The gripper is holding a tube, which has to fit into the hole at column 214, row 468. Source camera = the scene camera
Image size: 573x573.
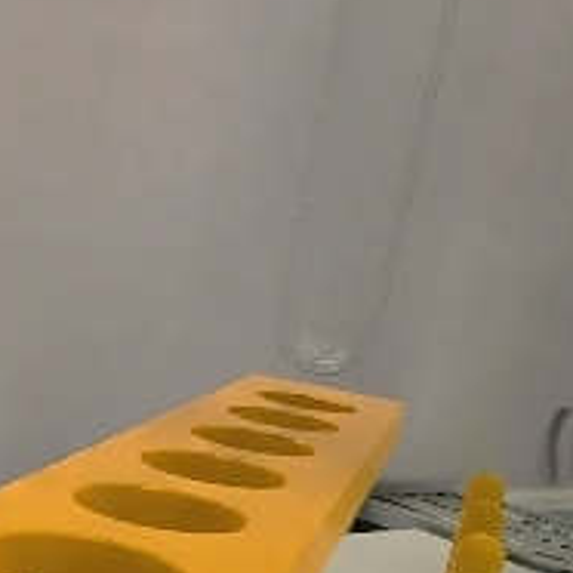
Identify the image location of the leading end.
(314, 374)
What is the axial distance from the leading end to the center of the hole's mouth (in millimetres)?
16.7 mm
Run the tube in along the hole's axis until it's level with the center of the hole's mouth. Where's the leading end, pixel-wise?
(290, 488)
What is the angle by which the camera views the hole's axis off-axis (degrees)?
79.1 degrees
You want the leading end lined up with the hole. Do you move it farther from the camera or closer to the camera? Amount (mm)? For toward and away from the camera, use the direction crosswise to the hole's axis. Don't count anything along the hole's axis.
Hard to tell from this view: probably between 0.0 mm and 10.0 mm farther. I'd look again from closer, or from another side.
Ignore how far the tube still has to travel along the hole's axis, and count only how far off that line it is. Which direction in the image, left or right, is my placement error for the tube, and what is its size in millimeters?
Right, 11.6 mm
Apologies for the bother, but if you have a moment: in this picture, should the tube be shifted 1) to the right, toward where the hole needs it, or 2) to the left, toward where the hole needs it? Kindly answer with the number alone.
2
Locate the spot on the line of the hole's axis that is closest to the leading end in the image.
(235, 358)
